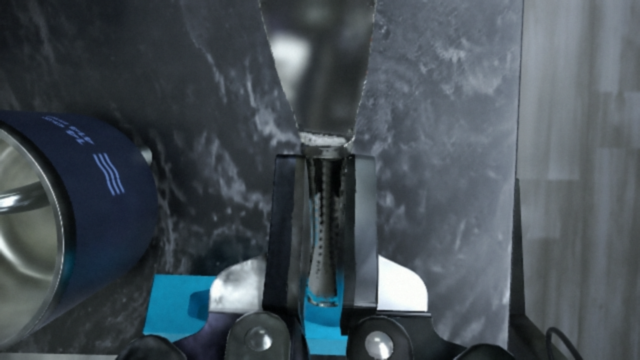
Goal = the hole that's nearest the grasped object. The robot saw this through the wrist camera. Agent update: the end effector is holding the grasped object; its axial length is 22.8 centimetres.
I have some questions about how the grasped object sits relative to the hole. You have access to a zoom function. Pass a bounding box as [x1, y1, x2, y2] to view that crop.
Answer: [250, 190, 420, 360]
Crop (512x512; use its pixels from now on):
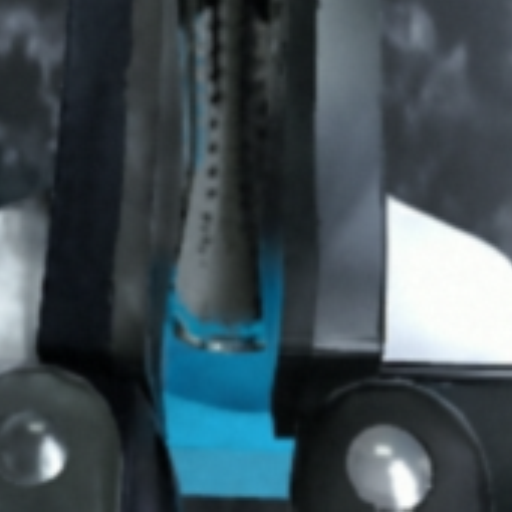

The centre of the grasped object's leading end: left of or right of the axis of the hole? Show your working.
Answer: Leading end at x=232, y=330, hole at x=251, y=359
Gap along the axis ≈ 18.2 mm
Pushed straight in, it lands at x=233, y=369
Its miss has a component of 18.5 px left
Scale that way ≈ 6.98 px/mm
Offset = 18.5 / 6.98 = 2.7 mm
Answer: Left

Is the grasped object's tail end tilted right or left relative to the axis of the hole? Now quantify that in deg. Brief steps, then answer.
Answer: Leading end at x=232, y=330
50 mm back along its center line: x=232, y=181
If it were straight, that would be at x=228, y=185
The difference has a component of 4.3 px right
At about 9.28 px/mm, that's 4.3 / 9.28 = 0.5 mm
Its tail end leans asin(0.5 / 50) = 1° that way, so its leading end points left
Answer: Right, 1°
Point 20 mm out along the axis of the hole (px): x=251, y=314
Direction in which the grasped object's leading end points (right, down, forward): [0.01, 0.51, 0.86]
